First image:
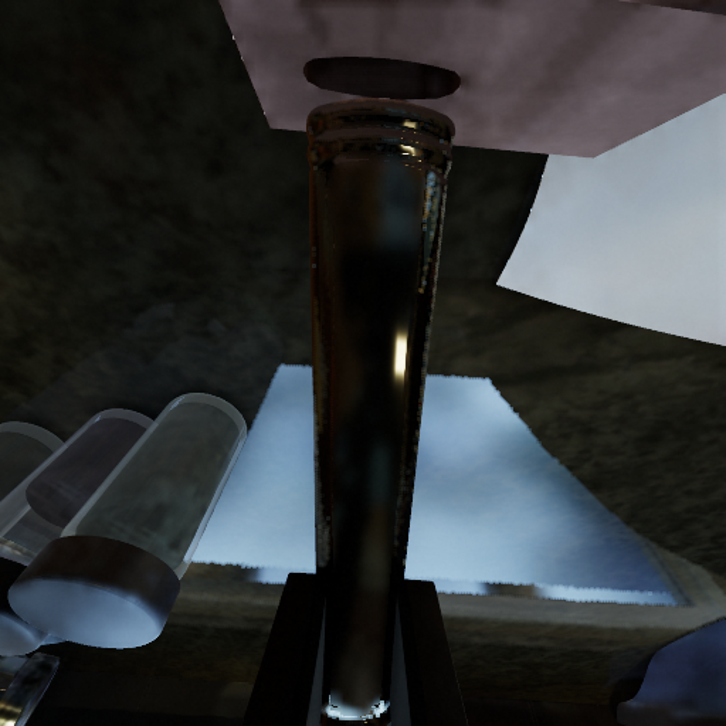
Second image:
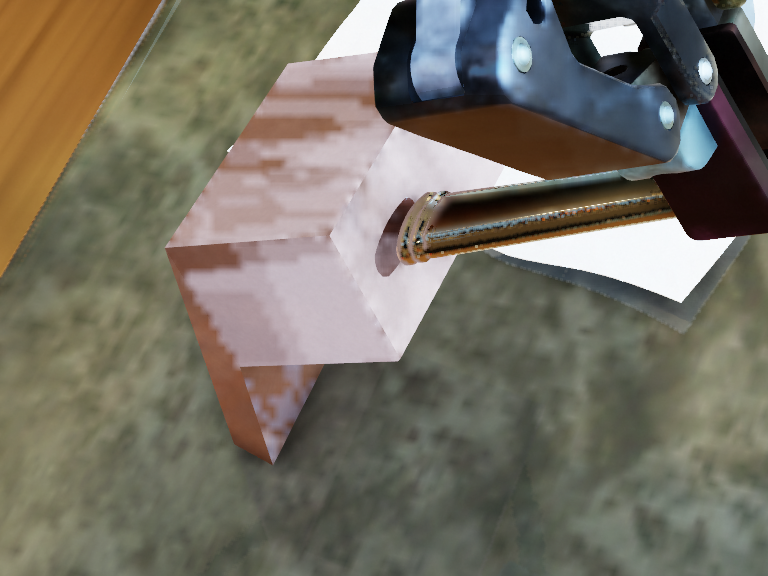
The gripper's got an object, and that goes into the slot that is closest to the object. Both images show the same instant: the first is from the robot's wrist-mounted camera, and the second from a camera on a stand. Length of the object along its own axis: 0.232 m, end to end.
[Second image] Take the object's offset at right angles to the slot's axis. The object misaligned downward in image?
No
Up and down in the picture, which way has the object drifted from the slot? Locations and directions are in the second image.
Up
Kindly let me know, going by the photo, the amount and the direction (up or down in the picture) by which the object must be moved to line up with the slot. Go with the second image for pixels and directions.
Down, 1 mm
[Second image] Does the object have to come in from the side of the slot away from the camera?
No
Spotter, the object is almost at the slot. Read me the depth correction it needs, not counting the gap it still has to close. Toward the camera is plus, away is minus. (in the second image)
-1 mm
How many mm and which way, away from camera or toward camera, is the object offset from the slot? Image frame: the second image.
1 mm toward the camera.
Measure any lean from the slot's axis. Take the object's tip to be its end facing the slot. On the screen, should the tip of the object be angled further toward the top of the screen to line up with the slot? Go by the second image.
Yes
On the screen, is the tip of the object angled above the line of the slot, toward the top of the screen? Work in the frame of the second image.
No
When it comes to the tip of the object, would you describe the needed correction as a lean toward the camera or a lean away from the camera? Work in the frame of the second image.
Toward
